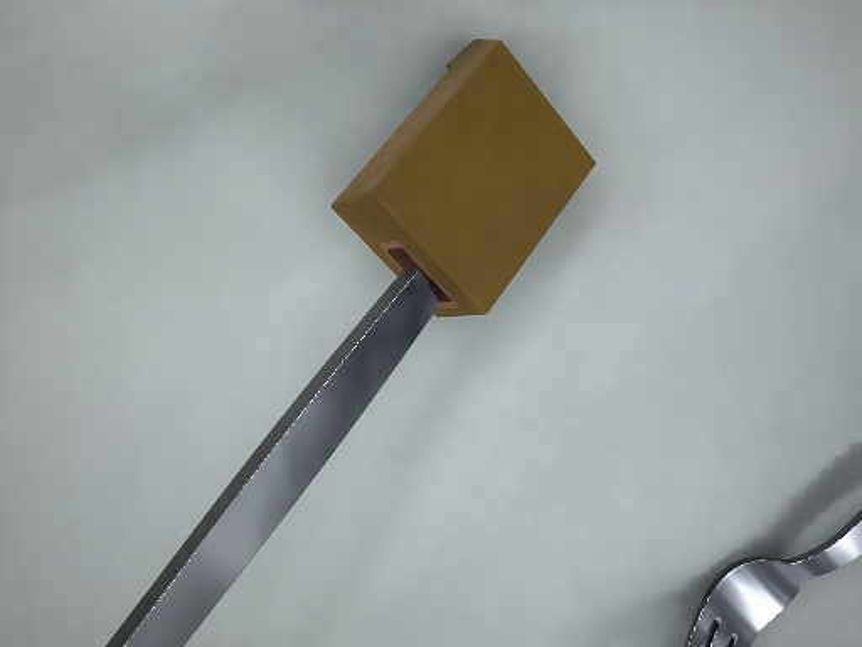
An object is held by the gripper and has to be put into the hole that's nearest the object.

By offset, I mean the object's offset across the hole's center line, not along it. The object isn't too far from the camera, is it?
No, it isn't.
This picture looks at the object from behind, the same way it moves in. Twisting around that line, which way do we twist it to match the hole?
Counterclockwise.
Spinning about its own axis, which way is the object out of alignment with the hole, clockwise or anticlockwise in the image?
It's out clockwise.
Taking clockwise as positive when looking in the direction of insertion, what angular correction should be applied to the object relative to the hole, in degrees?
-24°
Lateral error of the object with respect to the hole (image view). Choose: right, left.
Right
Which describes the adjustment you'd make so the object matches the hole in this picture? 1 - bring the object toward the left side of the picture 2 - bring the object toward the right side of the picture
1
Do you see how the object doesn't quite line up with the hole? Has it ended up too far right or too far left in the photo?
It's ended up too far right.
